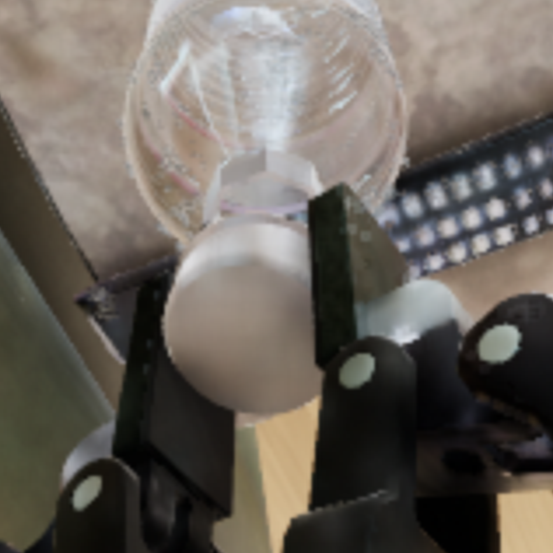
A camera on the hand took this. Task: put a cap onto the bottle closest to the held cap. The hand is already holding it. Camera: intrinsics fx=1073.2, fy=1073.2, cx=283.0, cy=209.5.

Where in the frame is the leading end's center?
x=265, y=295
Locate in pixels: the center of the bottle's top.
x=267, y=227
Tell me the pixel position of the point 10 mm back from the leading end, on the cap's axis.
x=252, y=328
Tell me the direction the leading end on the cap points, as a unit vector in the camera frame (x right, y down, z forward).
[0.19, -0.43, 0.88]
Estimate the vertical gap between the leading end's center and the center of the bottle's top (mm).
36 mm
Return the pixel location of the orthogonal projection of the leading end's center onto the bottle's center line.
x=270, y=340
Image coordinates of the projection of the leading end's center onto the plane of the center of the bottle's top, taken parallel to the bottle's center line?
x=262, y=186
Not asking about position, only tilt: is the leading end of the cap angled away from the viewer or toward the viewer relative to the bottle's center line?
Away
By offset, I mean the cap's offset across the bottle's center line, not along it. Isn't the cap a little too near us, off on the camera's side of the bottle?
Yes
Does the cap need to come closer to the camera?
No.
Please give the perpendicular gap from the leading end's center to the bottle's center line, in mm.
9 mm
